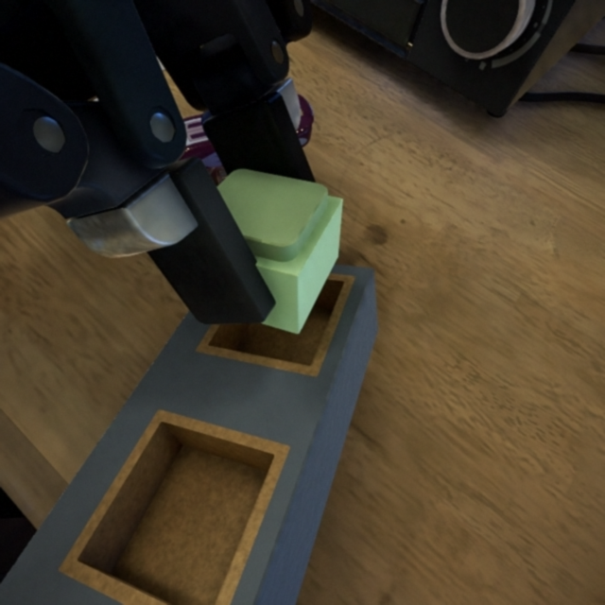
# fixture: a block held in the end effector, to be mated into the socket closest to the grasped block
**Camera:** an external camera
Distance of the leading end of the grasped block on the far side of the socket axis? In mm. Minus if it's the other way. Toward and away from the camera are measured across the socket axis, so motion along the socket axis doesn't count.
-0.2

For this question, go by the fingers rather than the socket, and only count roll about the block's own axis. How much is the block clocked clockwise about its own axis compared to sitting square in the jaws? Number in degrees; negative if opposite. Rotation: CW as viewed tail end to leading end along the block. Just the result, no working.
-1

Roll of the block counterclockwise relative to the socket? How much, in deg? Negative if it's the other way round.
-1
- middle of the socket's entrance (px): (278,312)
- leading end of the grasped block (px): (266,277)
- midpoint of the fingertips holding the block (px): (271,271)
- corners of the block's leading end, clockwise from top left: (241,232), (338,256), (298,335), (185,301)
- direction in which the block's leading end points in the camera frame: [0.00, 0.70, 0.72]
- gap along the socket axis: 14.7 mm
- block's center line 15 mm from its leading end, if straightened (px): (252,234)
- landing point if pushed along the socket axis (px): (278,312)
